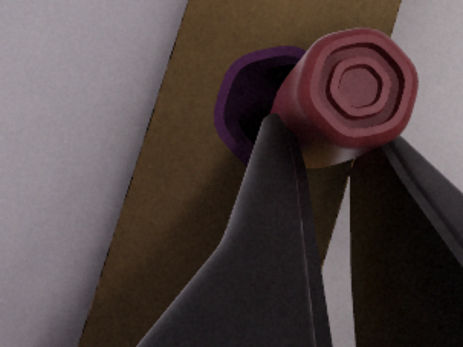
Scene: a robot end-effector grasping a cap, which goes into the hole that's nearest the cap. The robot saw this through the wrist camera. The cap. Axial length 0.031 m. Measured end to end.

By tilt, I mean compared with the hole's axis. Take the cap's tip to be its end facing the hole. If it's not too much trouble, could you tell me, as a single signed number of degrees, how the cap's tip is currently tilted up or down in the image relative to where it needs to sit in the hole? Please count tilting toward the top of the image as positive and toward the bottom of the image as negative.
-5.9°
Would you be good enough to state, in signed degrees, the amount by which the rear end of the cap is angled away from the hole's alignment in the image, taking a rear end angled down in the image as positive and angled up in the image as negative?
-5.9°
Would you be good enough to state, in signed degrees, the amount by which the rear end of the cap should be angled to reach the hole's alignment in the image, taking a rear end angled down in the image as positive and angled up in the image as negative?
+5.9°
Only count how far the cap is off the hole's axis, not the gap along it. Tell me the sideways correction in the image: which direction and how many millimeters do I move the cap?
Left, 5.1 mm
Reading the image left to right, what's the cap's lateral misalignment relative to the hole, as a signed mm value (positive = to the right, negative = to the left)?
+5.1 mm
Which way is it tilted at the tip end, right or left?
left
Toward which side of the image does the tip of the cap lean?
Left
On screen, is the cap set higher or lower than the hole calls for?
lower
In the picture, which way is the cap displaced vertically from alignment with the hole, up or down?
Down
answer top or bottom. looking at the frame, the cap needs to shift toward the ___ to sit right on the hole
top
